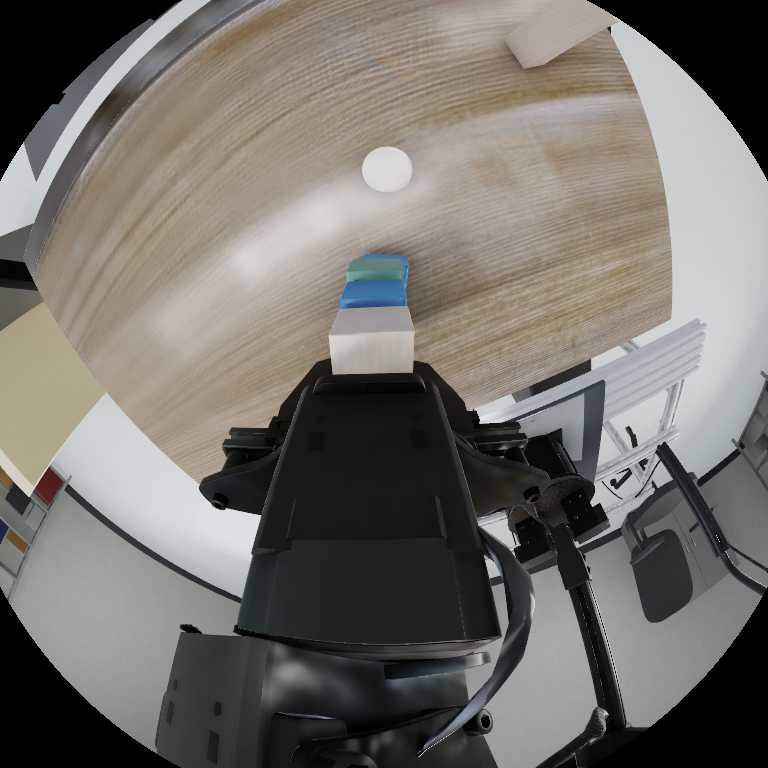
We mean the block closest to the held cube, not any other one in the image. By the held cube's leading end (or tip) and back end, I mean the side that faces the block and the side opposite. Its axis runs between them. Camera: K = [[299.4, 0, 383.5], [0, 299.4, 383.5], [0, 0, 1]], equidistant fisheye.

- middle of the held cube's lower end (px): x=375, y=367

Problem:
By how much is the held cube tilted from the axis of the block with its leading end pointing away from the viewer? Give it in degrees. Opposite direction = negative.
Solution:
3
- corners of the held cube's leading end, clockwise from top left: x=339, y=307, x=407, y=305, x=404, y=417, x=348, y=418
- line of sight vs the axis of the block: 31°

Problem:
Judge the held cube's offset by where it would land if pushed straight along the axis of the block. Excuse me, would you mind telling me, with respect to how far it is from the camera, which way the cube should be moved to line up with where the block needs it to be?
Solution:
Nearer the camera
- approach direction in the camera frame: [-0.01, -0.58, 0.82]
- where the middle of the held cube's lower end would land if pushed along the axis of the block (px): x=375, y=362
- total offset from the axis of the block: 2.1 mm
